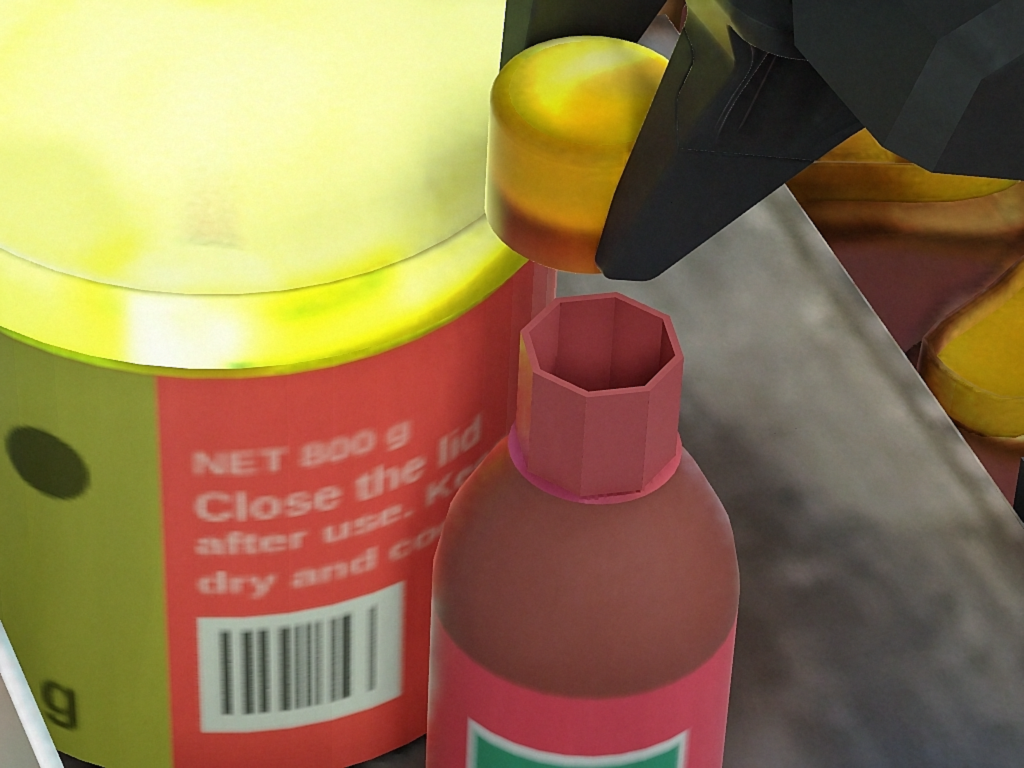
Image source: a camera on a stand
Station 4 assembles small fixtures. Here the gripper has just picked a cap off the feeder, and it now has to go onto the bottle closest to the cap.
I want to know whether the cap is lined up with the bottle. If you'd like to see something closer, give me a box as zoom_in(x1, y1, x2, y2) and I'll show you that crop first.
zoom_in(210, 20, 770, 580)
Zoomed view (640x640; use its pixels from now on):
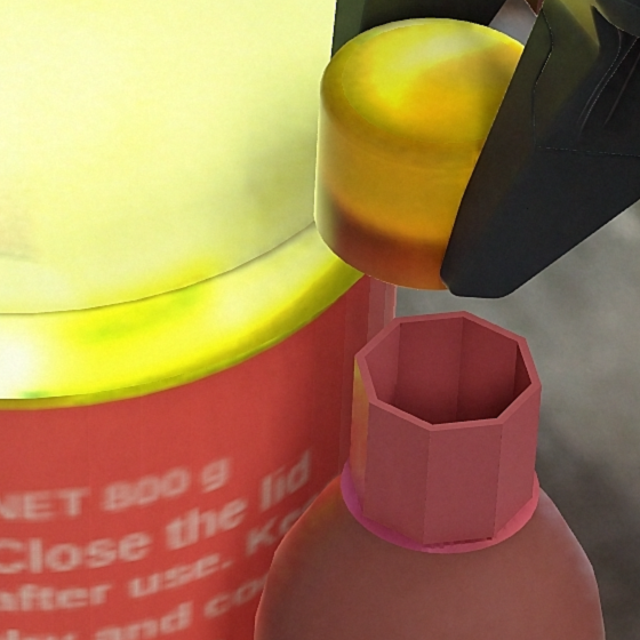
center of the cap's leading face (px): (428, 224)
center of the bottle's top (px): (447, 370)
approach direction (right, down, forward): [-0.04, 0.75, 0.66]
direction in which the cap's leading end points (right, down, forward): [-0.04, 0.75, 0.67]
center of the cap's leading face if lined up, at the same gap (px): (458, 216)
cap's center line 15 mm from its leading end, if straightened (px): (433, 144)
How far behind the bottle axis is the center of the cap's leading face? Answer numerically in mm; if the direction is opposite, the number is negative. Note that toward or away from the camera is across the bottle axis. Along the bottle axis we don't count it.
-2.5
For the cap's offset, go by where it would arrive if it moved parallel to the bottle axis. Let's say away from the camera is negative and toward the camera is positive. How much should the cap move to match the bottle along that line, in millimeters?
-2.5 mm
